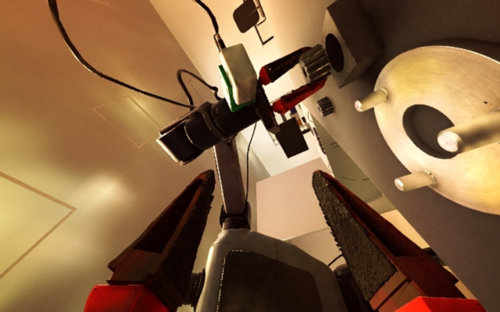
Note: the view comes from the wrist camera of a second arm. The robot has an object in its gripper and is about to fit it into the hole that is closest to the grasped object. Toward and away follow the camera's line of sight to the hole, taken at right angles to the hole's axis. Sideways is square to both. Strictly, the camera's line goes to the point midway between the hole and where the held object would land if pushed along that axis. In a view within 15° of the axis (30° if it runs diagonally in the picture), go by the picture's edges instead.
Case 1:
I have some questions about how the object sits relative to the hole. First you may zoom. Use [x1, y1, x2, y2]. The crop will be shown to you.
[270, 0, 370, 100]
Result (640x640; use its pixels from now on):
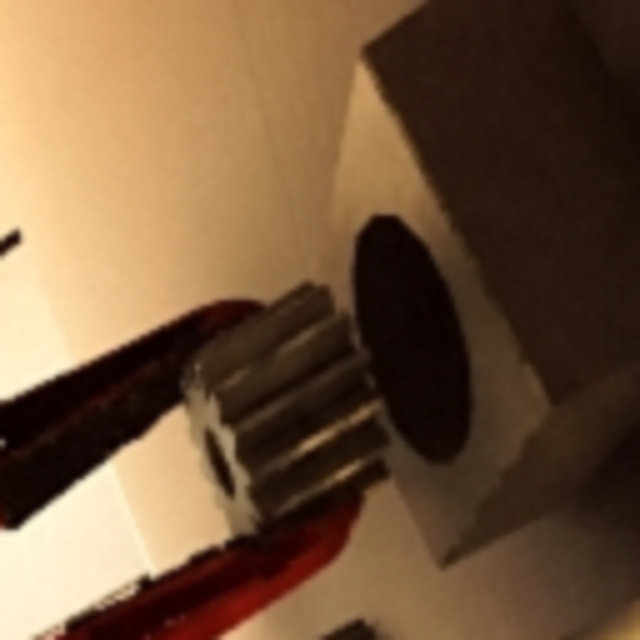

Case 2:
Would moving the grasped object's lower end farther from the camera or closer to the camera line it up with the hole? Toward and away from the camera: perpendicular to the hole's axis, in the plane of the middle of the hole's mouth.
closer

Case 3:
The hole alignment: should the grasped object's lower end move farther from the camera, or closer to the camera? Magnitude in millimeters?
12.7 mm closer

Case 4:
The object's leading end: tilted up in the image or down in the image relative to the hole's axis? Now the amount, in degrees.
0°
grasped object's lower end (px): [343, 391]
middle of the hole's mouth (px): [408, 347]
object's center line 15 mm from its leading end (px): [269, 434]
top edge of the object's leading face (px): [306, 281]
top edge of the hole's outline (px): [367, 219]
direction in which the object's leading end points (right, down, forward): [0.86, -0.40, -0.31]
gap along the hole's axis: 8.3 mm
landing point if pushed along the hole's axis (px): [386, 366]
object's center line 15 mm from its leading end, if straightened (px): [270, 435]
